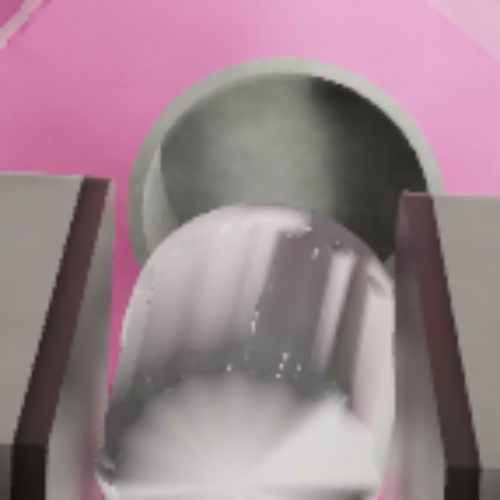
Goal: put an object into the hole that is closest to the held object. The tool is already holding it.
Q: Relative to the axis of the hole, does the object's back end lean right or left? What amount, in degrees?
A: left, 1°
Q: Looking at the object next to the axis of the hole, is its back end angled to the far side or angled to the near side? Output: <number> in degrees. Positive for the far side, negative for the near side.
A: 4
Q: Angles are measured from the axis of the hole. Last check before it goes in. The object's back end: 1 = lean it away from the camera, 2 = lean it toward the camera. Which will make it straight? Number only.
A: 2
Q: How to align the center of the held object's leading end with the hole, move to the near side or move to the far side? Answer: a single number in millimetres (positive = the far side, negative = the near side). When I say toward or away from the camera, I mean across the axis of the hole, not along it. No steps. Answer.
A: -1.6
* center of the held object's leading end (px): (266, 335)
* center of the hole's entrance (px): (286, 212)
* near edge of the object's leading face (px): (290, 205)
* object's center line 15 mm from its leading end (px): (241, 457)
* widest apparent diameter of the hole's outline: 289 px
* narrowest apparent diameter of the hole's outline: 276 px
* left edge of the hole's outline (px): (144, 186)
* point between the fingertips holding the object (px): (246, 392)
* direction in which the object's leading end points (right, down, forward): [0.09, -0.20, 0.98]
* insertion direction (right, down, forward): [0.06, -0.13, 0.99]
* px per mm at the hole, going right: 15.0
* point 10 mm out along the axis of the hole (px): (276, 266)
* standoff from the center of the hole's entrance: 17.3 mm
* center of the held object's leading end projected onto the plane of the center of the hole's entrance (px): (284, 235)
